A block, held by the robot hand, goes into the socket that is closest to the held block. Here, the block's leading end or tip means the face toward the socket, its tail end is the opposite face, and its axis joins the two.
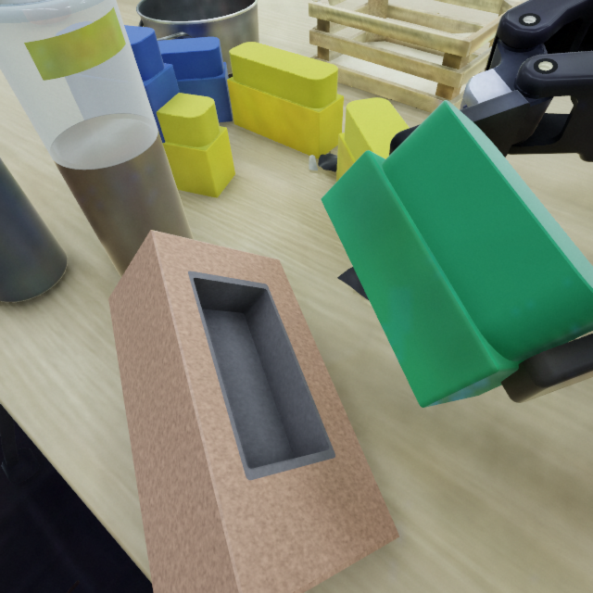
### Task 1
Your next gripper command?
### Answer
Tilt the block's tail end 2° up in the image and 3° farther from the camera, pivoting on its leading end. Shift the block 11.3 mm up in the image and 7.5 mm closer to the camera. Then slide it straight in.
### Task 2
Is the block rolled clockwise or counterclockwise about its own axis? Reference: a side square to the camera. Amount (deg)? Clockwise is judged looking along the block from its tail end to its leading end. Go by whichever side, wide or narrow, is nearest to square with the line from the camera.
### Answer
23° clockwise
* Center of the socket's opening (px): (259, 360)
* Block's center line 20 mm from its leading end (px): (458, 249)
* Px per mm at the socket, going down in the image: 3.0
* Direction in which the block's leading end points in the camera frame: [-0.60, 0.54, 0.58]
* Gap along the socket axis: 48.7 mm
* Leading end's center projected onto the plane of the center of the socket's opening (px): (292, 377)
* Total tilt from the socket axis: 4°
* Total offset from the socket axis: 13.6 mm
